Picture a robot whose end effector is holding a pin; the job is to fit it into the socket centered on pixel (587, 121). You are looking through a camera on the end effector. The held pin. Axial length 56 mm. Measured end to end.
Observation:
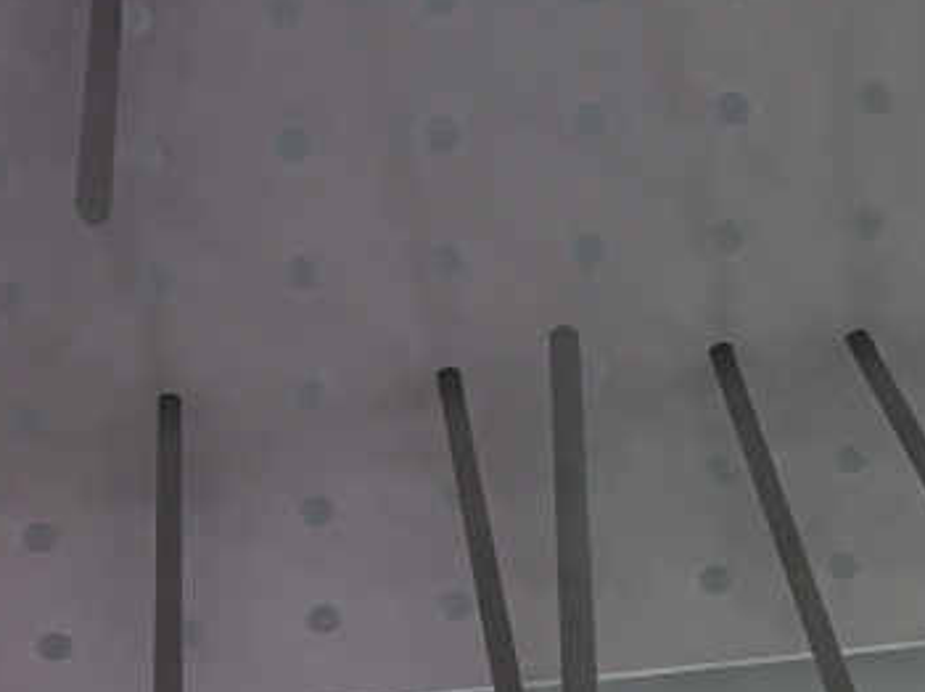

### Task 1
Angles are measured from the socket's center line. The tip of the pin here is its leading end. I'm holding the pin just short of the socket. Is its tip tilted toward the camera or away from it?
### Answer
Toward the camera.
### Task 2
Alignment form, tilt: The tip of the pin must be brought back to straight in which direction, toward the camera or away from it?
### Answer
The tip must be brought back 11° away from the camera.
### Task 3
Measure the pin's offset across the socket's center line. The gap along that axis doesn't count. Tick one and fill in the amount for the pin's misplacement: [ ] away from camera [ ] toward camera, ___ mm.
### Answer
Toward camera, 4.4 mm
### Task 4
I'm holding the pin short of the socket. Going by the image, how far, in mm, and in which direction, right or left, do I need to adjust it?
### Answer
5.3 mm, right
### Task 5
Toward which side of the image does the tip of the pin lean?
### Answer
Right
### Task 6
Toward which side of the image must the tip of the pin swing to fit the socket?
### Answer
Left
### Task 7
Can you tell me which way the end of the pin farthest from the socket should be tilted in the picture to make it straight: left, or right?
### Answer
Right
